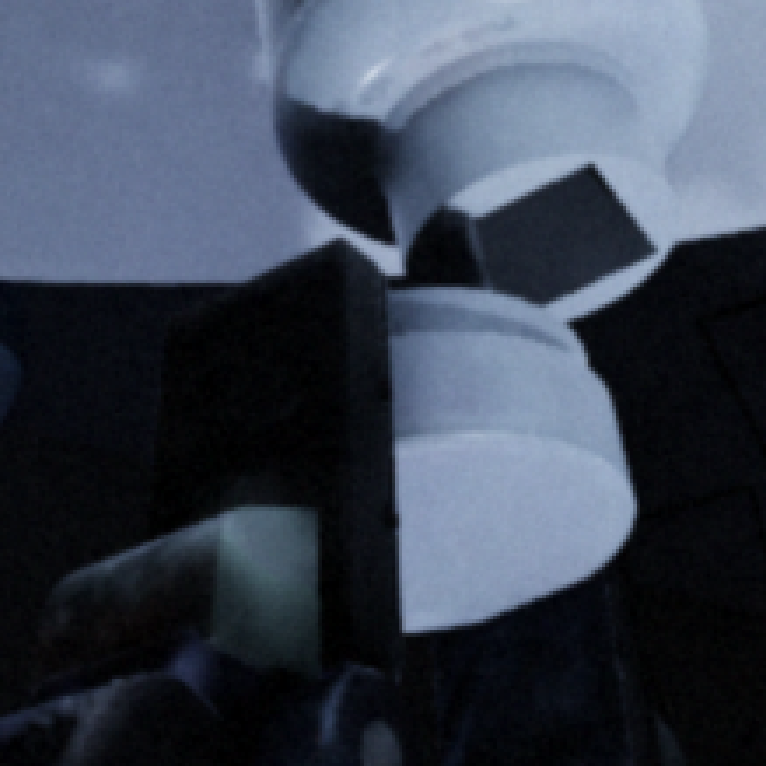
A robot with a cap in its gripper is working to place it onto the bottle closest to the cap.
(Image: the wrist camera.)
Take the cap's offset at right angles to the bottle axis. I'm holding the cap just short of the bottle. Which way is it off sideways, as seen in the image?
Left.
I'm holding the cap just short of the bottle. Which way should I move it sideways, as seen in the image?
Right.
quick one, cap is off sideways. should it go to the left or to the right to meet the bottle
to the right
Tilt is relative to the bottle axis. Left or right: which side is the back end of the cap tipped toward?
Left
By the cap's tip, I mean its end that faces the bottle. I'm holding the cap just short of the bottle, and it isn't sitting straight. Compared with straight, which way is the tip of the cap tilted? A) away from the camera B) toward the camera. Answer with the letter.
A
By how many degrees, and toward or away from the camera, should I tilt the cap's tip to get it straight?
2 degrees, toward the camera.
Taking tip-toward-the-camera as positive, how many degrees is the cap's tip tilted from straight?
-2 degrees
